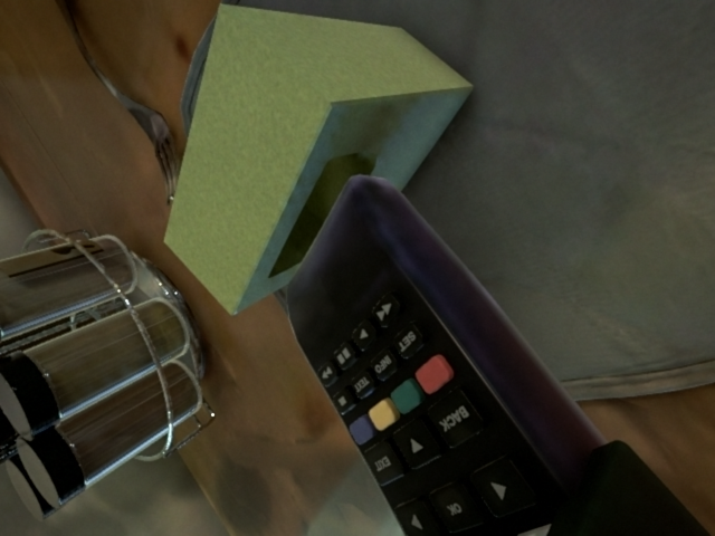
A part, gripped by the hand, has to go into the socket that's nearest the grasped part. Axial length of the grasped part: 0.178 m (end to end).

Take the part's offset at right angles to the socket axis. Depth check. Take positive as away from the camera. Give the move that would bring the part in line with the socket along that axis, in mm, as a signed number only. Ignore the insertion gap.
+4.6

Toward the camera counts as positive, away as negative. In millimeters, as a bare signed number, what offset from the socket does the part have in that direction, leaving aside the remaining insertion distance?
4.6

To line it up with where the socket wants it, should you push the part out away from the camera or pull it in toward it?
Push out

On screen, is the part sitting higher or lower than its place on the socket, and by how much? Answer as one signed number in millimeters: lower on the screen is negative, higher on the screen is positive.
-2.0 mm

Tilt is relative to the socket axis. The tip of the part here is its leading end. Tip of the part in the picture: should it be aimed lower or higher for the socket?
lower

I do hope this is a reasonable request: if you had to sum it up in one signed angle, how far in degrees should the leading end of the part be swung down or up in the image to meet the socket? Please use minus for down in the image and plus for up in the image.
-10°

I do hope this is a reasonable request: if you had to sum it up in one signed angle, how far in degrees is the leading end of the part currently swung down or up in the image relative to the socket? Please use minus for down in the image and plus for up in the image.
+10°

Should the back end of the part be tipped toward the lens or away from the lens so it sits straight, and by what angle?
Away from the lens, 12°

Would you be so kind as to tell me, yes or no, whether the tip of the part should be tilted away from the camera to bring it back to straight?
No
